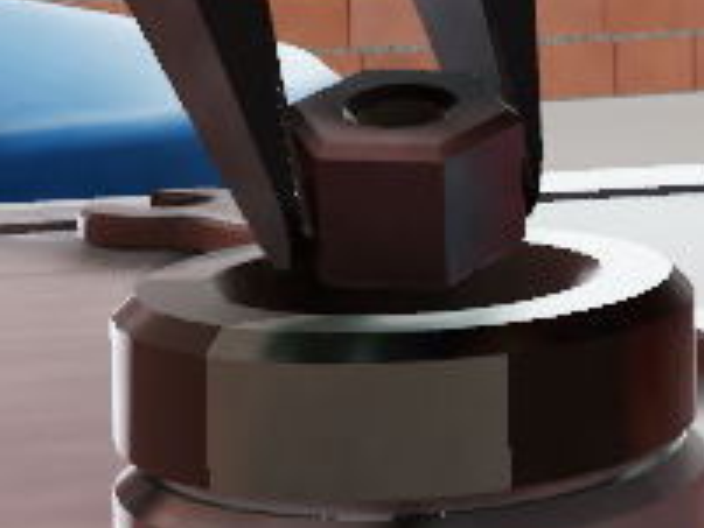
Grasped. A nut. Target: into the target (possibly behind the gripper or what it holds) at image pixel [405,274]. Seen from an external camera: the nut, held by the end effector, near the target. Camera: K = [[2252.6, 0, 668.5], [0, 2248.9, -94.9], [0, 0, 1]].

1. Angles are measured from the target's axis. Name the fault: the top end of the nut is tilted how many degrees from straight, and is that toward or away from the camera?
16 degrees toward the camera
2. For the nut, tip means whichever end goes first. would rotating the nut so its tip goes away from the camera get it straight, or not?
no
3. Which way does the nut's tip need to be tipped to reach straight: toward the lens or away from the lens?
Toward the lens, by 16°.
